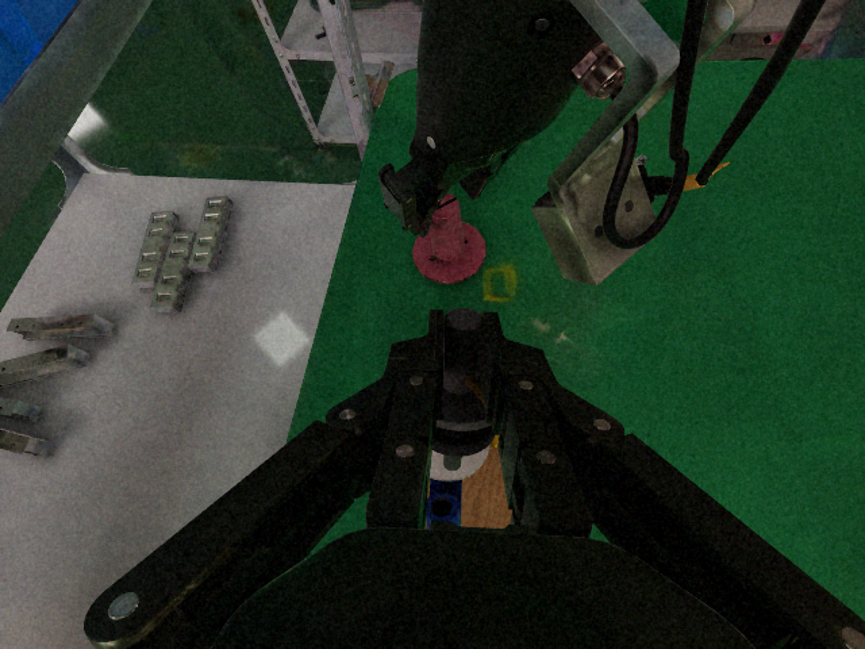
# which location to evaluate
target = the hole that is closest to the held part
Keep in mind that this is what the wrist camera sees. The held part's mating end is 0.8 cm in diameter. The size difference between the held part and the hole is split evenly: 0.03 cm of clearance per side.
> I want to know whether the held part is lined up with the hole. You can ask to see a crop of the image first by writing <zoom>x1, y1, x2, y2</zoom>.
<zoom>390, 380, 540, 530</zoom>
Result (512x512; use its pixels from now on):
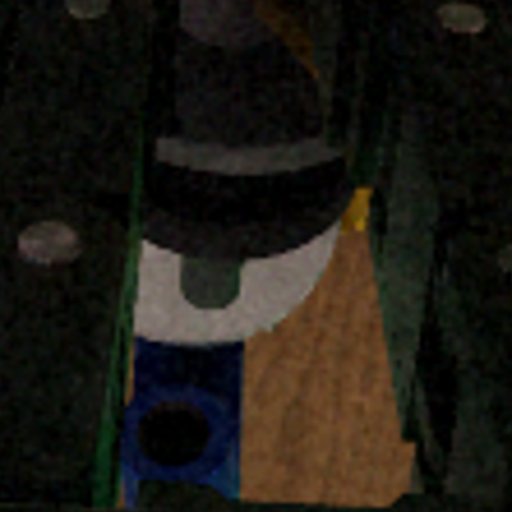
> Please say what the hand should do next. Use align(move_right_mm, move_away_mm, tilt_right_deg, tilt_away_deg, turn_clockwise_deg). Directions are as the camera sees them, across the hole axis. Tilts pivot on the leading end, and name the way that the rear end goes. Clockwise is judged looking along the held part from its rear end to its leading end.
align(-6.5, -0.3, -6, -4, 0)
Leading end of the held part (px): (209, 289)
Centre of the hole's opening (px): (174, 433)
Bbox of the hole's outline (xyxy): [144, 405, 204, 461]
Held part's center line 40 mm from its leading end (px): (228, 64)
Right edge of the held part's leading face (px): (239, 289)
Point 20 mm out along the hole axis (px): (166, 353)
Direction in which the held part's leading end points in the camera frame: [-0.03, 0.83, 0.55]
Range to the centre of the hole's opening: 23.8 cm
